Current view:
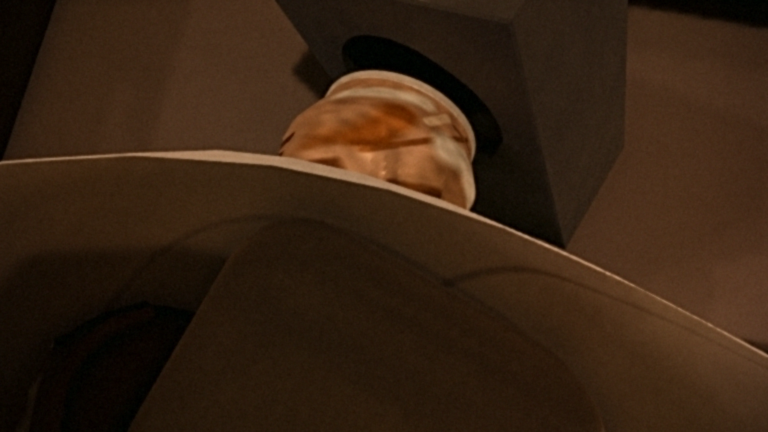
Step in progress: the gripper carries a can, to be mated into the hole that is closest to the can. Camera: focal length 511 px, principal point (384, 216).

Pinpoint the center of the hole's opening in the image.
(419, 103)
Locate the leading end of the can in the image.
(398, 130)
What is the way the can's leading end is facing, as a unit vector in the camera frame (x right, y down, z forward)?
[0.34, -0.82, 0.46]
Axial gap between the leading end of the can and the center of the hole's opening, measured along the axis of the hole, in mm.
14 mm
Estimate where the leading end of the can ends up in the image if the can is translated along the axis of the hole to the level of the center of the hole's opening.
(419, 99)
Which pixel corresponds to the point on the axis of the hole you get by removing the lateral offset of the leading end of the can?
(398, 134)
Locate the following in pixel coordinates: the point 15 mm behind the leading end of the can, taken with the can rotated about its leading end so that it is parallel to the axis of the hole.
(375, 165)
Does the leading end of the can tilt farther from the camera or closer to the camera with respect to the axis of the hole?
Farther
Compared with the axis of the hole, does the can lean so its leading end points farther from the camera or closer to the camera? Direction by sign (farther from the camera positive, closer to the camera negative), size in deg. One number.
18.9
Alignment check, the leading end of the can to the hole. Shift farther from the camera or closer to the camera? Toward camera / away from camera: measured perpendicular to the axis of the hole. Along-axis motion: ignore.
Farther
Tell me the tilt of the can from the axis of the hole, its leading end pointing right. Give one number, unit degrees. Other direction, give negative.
-8.1
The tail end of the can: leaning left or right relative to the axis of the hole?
Right
